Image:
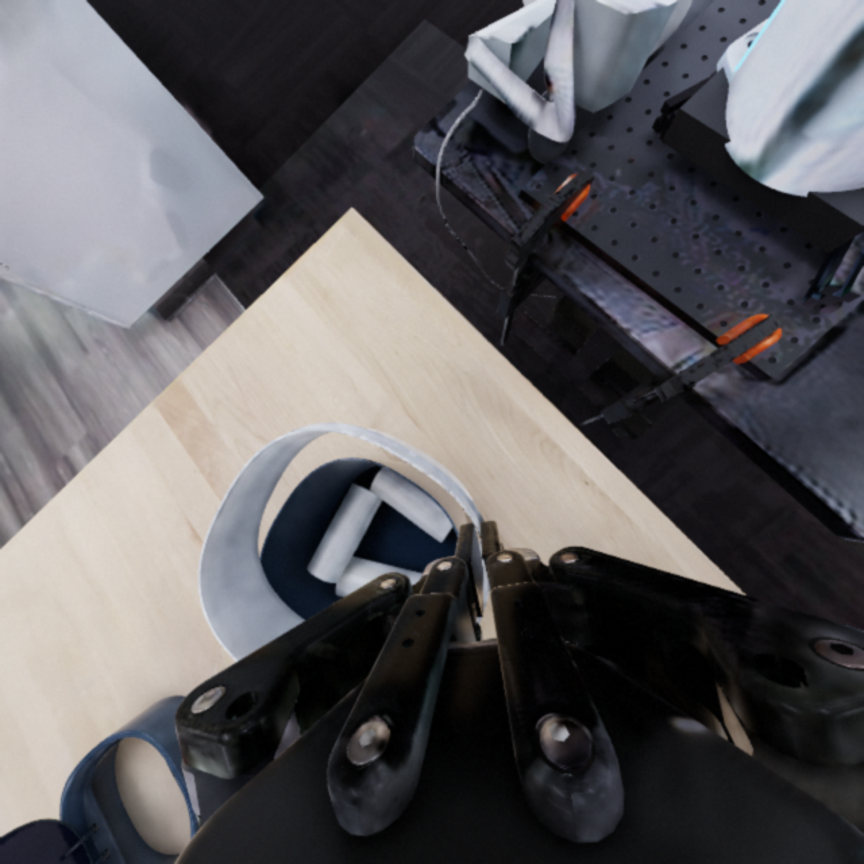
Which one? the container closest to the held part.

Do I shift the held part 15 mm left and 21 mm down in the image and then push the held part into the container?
No. Swing the held part's rear end 2.9 degrees left and 9.9 degrees up in the image, pivoting on its leading end. Then make that move, and slide it straight in.
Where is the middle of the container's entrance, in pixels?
(356, 565)
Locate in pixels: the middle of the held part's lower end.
(364, 542)
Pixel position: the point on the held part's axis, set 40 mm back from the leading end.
(336, 579)
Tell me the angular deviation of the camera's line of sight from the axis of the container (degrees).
27.7 degrees
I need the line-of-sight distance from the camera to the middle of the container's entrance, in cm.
22.8 cm
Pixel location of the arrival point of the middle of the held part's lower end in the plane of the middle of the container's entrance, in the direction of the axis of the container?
(378, 533)
